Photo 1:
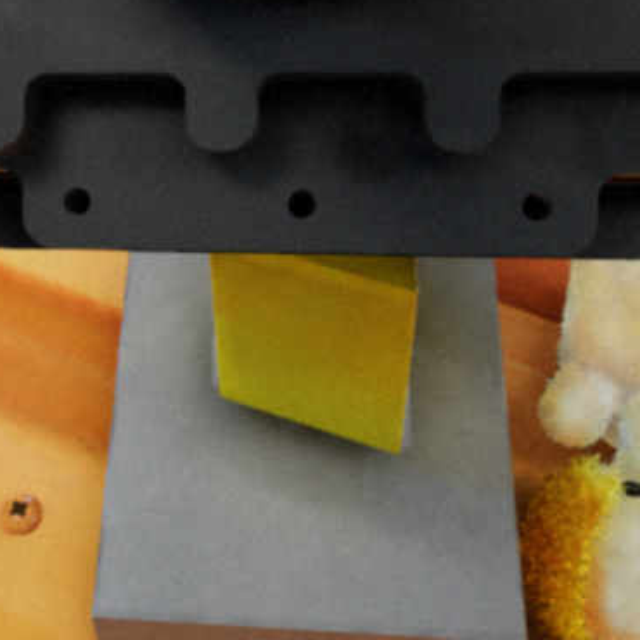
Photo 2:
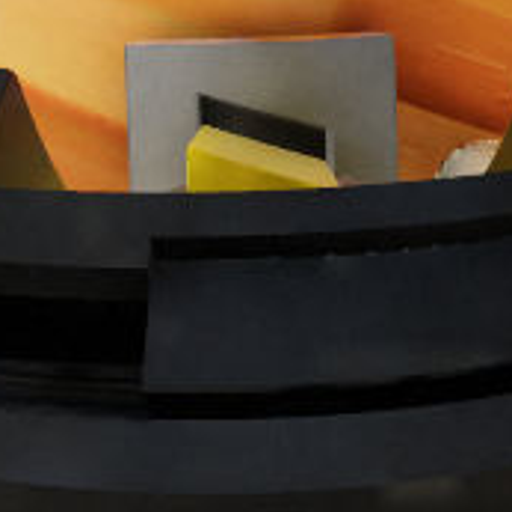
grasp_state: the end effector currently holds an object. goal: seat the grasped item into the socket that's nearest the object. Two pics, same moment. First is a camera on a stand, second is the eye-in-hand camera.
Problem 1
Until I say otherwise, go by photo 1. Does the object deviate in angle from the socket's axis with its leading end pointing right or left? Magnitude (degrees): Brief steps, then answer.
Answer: Leading end at x=308, y=322
10 mm back along its center line: x=309, y=284
If it were straight, that would be at x=310, y=286
The difference has a component of 0.9 px left
At about 6.57 px/mm, that's 0.9 / 6.57 = 0.1 mm
Its tail end leans asin(0.1 / 10) = 1° that way, so its leading end points right
So: Right, 1°
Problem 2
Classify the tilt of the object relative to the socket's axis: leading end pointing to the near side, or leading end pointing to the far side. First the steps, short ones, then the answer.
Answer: Leading end at x=308, y=322
10 mm back along its center line: x=309, y=284
If it were straight, that would be at x=310, y=286
The difference has a component of 2.8 px to the far side
At about 5.36 px/mm, that's 2.8 / 5.36 = 0.5 mm
Its tail end leans asin(0.5 / 10) = 3° that way, so its leading end points to the near side
So: Near side
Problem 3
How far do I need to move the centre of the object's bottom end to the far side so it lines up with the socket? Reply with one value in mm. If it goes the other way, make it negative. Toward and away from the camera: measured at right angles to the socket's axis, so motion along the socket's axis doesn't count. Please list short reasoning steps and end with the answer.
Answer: Photo 1: leading end at x=308, y=322, socket at x=309, y=303
Photo 2: leading end at x=266, y=227, socket at x=266, y=202
Let g be the gap along the axis, d the offset away from photo 1's camera, and s the offset to the right in photo 1
s ≈ -0.1 mm
In photo 1 it looks -3.0 mm out along the axis: 0.55 g + 0.83 d = -3.0
In photo 2 it looks 5.7 mm out along the axis: 0.25 g - 0.97 d + 0.09 s = 5.7
Solving: g = 2.5 mm, d = -5.2 mm
So: 5.2
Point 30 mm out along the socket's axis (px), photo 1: x=314, y=189
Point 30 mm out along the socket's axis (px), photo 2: x=271, y=240
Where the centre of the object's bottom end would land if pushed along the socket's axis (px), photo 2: x=266, y=224
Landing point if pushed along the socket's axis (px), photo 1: x=308, y=330
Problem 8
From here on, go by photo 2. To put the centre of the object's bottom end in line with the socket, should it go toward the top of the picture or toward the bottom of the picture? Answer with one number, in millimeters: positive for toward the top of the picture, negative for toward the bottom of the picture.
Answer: 5.3
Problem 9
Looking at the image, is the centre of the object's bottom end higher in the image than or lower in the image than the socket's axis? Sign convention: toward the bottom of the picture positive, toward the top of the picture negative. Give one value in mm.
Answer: 5.3
